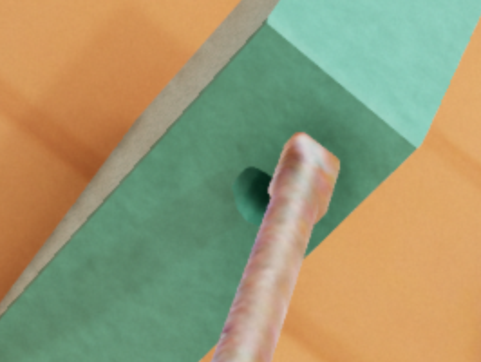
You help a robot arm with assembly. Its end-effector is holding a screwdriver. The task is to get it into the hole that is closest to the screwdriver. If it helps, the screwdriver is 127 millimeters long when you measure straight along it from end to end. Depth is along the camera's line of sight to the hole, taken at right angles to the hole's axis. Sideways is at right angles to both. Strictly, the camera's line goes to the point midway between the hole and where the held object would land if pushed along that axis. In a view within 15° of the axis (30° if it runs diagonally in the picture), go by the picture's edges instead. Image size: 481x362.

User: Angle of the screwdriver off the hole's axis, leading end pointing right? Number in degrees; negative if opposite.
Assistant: -5
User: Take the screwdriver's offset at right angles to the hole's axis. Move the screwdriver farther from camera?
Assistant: Yes
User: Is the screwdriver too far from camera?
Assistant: No
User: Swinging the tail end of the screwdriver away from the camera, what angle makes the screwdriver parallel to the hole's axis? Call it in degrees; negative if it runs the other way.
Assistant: 8
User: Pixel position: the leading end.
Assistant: (313, 153)
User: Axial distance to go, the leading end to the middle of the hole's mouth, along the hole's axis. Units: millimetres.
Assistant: 3.7 mm
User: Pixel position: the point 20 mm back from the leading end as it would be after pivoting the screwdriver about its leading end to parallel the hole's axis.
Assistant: (245, 276)
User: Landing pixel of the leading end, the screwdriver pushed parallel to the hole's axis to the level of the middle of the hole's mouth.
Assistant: (324, 133)
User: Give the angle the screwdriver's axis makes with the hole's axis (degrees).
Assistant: 10°
